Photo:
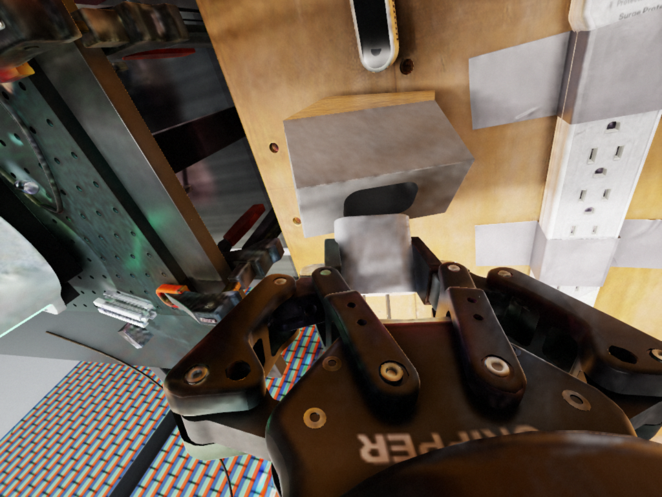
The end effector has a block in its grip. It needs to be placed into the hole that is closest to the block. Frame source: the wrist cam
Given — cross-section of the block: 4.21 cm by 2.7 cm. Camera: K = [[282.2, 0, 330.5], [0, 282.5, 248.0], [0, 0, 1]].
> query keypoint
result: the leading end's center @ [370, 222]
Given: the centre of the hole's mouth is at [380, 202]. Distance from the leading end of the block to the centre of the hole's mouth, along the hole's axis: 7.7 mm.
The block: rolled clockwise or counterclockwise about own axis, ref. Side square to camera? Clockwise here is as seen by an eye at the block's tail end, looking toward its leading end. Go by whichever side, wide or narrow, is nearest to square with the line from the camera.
clockwise

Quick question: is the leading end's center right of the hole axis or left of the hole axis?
left

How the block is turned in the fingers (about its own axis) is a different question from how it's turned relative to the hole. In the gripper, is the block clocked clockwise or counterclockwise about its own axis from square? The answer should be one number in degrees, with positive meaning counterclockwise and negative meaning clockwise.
6

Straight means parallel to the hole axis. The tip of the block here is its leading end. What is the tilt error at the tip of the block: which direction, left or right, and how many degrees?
Right, 15°

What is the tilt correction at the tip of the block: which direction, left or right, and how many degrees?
Left, 15°

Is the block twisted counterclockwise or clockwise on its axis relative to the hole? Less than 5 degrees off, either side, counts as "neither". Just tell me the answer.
counterclockwise

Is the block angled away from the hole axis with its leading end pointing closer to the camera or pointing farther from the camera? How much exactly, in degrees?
14 degrees closer

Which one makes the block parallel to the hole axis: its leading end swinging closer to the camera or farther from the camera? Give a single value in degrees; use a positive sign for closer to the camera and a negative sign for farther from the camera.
-14

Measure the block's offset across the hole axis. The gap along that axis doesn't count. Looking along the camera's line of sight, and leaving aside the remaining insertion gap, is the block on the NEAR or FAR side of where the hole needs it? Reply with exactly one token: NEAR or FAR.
FAR

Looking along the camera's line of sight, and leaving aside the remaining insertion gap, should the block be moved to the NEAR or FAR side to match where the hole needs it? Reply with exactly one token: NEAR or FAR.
NEAR

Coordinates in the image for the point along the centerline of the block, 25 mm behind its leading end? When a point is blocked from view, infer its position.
[373, 265]

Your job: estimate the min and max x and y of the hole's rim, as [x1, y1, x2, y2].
[343, 182, 418, 221]

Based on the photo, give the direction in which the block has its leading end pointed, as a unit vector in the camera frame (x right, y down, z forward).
[-0.03, -0.97, 0.22]

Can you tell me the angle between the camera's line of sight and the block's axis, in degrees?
72

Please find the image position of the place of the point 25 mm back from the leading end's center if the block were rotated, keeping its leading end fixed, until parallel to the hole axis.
[383, 259]

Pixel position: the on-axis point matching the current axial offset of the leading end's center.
[384, 213]

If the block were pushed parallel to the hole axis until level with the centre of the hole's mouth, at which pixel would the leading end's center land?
[366, 212]
